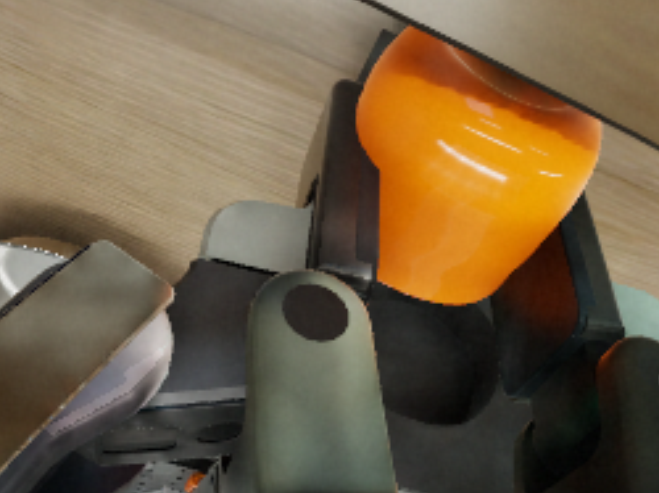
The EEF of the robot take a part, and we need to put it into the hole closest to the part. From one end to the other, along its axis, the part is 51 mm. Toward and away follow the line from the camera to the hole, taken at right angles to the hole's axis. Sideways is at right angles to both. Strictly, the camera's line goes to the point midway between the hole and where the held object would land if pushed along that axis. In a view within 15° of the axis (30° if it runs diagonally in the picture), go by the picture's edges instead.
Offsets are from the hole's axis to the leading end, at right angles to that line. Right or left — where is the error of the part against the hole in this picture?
Left
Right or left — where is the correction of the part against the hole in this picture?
Right
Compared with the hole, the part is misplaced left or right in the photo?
Left
